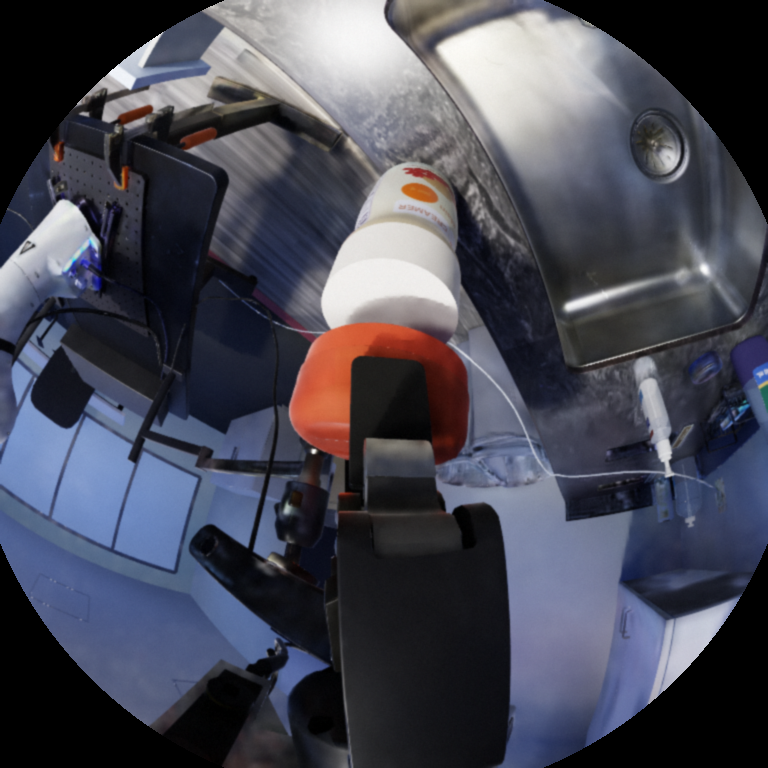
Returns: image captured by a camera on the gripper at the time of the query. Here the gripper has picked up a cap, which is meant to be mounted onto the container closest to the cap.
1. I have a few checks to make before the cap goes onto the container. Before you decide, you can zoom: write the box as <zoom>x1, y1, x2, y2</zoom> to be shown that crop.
<zoom>260, 160, 560, 460</zoom>
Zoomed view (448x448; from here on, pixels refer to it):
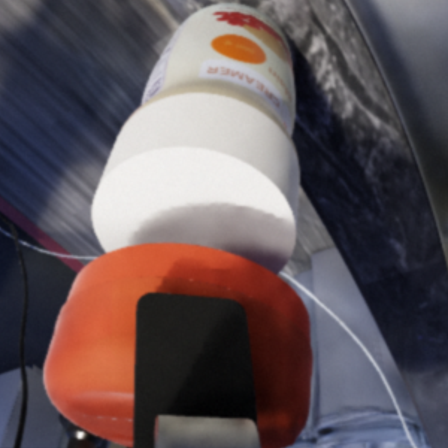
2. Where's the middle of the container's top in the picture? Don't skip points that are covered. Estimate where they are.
(191, 235)
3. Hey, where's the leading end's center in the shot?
(188, 322)
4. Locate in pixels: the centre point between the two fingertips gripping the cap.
(168, 351)
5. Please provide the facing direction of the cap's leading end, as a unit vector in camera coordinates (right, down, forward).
[0.15, -0.86, 0.48]
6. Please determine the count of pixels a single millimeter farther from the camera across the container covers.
2.2
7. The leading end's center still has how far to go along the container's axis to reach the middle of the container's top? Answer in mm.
25.4 mm
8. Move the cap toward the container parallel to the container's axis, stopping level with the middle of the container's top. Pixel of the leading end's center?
(199, 260)
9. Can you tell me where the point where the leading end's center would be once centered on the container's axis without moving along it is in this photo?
(178, 297)
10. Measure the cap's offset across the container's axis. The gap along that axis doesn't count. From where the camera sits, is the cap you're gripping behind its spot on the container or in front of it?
Behind
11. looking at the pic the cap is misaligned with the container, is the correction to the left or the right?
to the left
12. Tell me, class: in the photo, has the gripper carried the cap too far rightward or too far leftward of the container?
It has carried it too far rightward.
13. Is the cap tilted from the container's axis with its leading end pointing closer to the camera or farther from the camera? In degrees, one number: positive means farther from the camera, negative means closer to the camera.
-4
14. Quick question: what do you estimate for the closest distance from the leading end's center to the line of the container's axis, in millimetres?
11.9 mm
